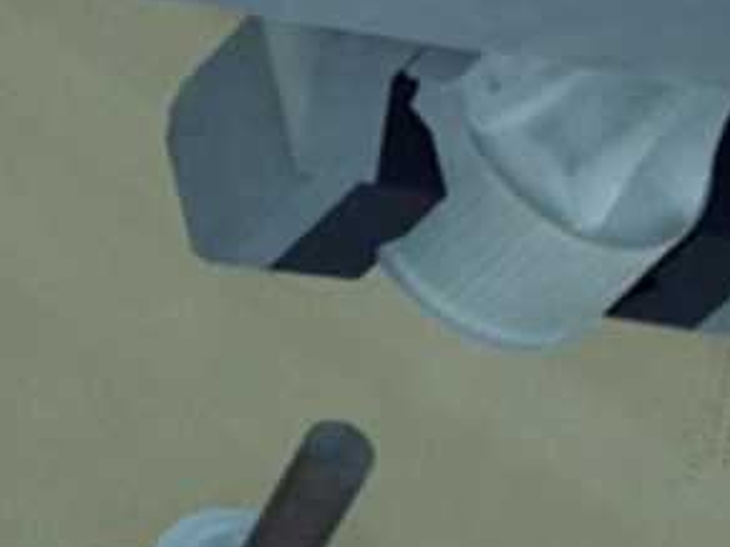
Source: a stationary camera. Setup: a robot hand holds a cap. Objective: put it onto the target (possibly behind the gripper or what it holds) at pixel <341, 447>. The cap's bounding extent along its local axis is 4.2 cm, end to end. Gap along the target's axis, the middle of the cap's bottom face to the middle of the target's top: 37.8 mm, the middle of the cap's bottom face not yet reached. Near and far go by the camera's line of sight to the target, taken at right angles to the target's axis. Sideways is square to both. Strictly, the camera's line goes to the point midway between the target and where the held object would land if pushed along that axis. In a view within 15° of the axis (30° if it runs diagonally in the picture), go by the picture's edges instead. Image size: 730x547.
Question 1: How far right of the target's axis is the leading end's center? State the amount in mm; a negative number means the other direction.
-0.4
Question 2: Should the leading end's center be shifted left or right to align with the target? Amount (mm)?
right, 0.4 mm
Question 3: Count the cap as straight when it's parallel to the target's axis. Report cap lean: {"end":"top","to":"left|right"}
{"end":"top","to":"right"}
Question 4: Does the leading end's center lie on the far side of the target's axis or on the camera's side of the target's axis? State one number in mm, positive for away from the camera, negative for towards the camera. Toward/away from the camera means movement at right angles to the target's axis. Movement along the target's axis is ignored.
-2.6
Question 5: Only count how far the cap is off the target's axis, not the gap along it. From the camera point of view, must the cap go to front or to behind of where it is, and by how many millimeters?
To behind, 2.6 mm
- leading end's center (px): [472, 212]
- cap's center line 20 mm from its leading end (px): [600, 93]
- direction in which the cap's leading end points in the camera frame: [-0.54, 0.50, 0.68]
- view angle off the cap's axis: 48.1 degrees
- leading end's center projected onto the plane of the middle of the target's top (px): [327, 464]
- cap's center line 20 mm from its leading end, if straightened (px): [554, 70]
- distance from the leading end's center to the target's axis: 2.6 mm
